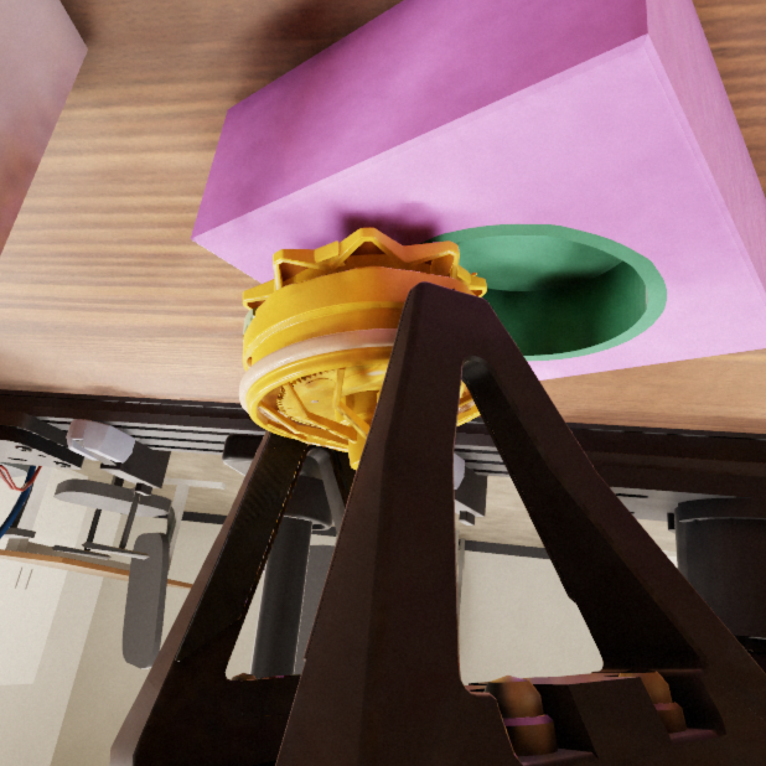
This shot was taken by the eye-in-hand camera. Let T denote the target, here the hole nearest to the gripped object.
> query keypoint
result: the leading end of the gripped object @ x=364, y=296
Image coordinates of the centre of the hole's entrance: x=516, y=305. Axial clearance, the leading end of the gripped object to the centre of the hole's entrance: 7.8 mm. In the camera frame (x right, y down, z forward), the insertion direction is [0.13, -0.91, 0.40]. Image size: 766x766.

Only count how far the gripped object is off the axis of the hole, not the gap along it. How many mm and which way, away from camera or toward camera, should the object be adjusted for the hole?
12 mm away from the camera.
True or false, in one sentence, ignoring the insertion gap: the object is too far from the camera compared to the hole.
False, it is not too far from the camera.
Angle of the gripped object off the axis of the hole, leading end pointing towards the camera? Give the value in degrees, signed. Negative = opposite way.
0
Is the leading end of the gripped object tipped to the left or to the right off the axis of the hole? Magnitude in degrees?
left, 11 degrees
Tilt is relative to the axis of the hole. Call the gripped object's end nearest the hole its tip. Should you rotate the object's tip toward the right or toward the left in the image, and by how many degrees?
Toward the right, 11°
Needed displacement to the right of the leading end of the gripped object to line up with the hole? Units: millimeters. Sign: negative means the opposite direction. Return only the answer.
33
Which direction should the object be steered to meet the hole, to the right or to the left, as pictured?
It should be steered to the right.
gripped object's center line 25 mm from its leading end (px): x=373, y=409
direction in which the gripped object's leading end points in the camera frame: [-0.07, -0.91, 0.41]
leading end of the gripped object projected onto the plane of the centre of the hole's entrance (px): x=369, y=265
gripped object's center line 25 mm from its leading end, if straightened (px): x=347, y=409
